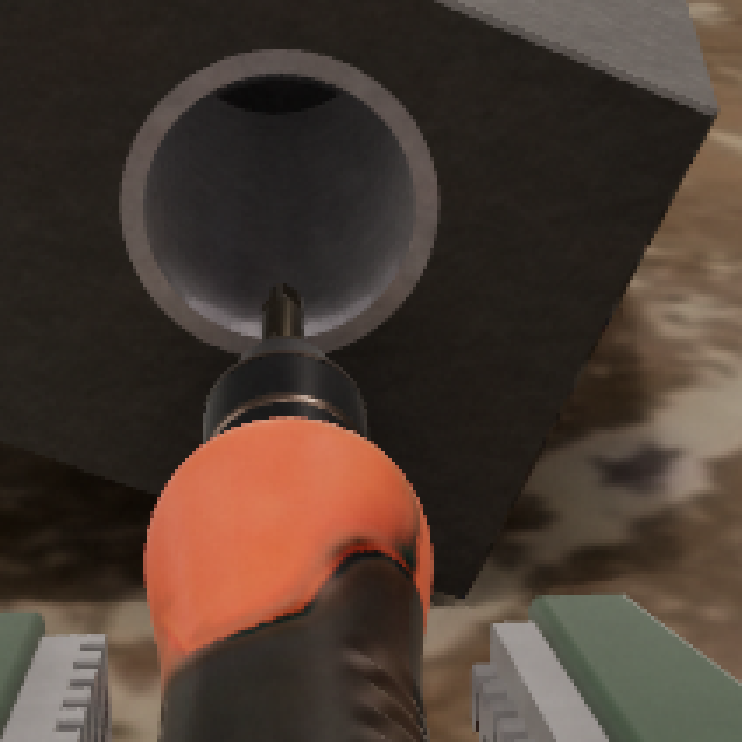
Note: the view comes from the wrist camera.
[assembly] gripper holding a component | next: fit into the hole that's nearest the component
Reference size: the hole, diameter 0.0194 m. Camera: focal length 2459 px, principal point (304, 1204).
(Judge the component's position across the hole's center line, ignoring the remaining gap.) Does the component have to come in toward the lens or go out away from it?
in
